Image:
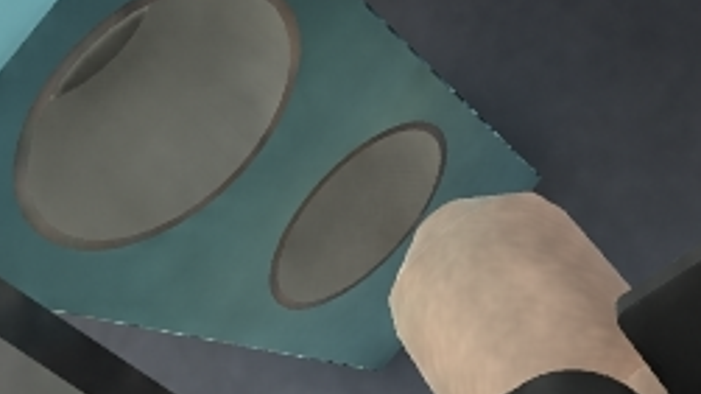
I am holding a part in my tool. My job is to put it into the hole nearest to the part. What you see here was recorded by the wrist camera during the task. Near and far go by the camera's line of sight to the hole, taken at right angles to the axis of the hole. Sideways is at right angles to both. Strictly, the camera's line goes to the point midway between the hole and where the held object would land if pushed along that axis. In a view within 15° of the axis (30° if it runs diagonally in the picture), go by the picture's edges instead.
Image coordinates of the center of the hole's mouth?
(362, 218)
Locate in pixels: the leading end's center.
(441, 219)
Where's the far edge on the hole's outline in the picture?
(396, 245)
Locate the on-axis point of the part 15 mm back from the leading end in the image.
(499, 297)
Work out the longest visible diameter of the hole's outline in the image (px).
217 px
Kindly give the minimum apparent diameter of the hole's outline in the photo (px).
94 px
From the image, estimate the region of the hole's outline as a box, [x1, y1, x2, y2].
[277, 130, 439, 302]
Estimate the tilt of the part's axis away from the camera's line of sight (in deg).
71°
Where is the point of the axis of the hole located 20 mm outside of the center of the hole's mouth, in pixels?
(454, 301)
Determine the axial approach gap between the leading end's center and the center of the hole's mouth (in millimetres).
9.6 mm
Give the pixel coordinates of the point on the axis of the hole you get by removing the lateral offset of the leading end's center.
(405, 257)
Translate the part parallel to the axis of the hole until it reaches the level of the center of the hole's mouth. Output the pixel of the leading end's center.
(398, 181)
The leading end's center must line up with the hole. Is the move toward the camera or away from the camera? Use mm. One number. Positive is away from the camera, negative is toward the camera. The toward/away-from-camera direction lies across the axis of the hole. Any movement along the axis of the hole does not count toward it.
-0.5
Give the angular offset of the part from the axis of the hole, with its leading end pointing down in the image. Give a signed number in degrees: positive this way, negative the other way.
-12
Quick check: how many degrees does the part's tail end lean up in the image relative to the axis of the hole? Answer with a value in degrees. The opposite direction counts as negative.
-12
